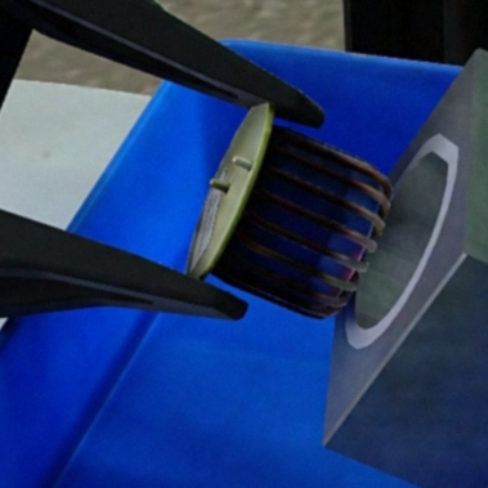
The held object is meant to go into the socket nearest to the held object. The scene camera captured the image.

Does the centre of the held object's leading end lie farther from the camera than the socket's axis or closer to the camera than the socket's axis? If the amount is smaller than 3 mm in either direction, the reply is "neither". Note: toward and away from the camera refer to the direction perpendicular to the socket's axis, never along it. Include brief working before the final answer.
Leading end at [362, 246], socket at [400, 237]
Gap along the axis ≈ 2.1 mm
Pushed straight in, it lands at [373, 250]
Its miss has a component of 19.6 px farther from the camera
Scale that way ≈ 1.53 px/mm
Offset = 19.6 / 1.53 = 12.8 mm
Answer: Farther
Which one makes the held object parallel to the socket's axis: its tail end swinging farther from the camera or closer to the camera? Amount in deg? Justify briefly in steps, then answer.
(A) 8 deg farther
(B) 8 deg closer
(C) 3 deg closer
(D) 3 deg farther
Leading end at [362, 246]
20 mm back along its center line: [260, 203]
If it were straight, that would be at [262, 203]
The difference has a component of 1.4 px farther from the camera
At about 1.29 px/mm, that's 1.4 / 1.29 = 1.1 mm
Its tail end leans asin(1.1 / 20) = 3° that way, so its leading end points closer to the camera
Answer: C
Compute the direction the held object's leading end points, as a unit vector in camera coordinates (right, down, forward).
[0.92, 0.38, 0.14]
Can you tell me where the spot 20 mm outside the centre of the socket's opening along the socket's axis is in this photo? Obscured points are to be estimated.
[297, 193]
